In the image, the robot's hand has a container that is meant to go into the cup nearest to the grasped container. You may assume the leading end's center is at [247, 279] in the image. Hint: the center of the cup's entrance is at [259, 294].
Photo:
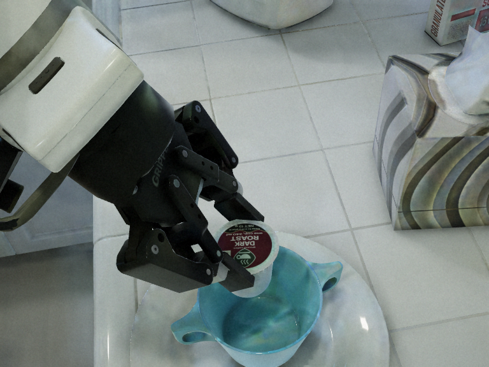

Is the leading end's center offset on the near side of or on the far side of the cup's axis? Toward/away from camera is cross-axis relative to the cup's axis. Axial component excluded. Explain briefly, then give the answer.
Leading end at [247, 279], cup at [259, 294]
Gap along the axis ≈ 0.8 mm
Pushed straight in, it lands at [247, 279]
Its miss has a component of 15.9 px to the far side
Scale that way ≈ 1.11 px/mm
Offset = 15.9 / 1.11 = 14.3 mm
Answer: Far side
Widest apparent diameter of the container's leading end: 45 px
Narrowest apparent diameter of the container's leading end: 38 px
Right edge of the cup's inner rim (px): [319, 290]
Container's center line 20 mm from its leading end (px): [246, 265]
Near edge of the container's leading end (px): [249, 298]
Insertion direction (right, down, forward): [0.05, 0.65, 0.76]
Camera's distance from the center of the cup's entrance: 46.9 cm
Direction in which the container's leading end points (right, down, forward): [0.06, 0.66, 0.75]
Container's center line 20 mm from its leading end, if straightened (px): [246, 265]
